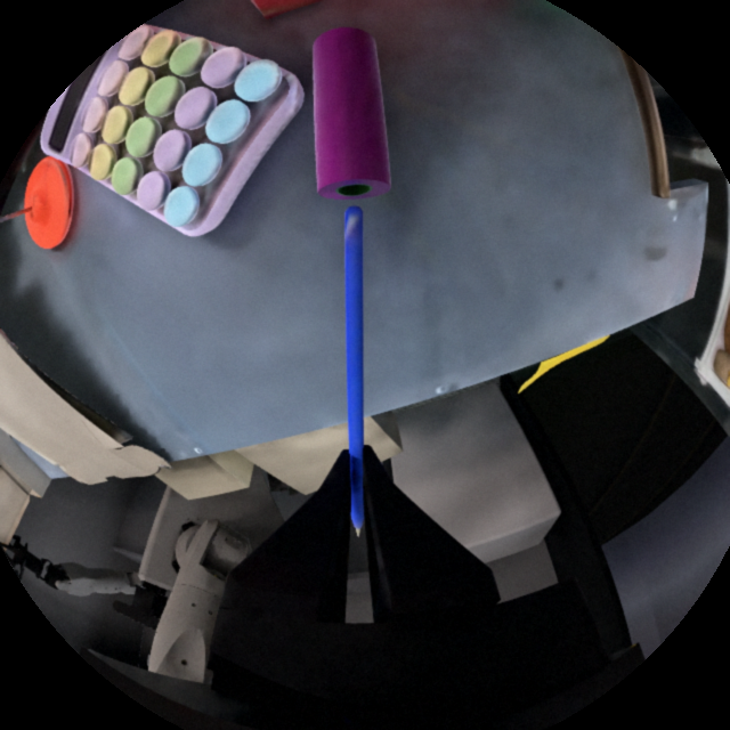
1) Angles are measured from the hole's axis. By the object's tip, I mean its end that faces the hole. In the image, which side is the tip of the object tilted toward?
Right
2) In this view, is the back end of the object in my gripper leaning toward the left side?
Yes
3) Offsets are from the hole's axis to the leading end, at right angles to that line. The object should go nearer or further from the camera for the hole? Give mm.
Nearer, 9.8 mm.
